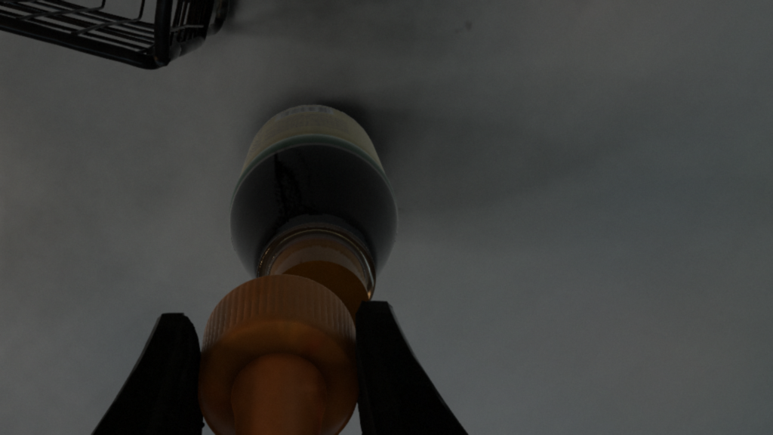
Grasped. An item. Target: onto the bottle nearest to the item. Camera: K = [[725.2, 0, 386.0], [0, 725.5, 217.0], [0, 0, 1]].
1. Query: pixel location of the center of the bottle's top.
[317, 309]
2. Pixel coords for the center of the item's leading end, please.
[280, 342]
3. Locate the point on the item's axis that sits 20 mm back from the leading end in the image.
[279, 393]
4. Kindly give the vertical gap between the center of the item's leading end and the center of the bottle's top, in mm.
23.6
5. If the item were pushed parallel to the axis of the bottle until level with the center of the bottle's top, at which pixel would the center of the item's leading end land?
[284, 297]
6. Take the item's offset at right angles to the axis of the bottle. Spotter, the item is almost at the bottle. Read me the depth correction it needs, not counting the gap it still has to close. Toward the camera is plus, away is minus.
-3.1 mm
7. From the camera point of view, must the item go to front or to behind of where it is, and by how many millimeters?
To behind, 3.1 mm
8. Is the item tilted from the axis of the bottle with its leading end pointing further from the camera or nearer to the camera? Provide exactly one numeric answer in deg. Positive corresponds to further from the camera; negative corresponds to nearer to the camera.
0
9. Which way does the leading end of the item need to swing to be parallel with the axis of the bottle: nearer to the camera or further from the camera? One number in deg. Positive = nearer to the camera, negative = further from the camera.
0
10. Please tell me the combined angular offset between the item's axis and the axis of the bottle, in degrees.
1
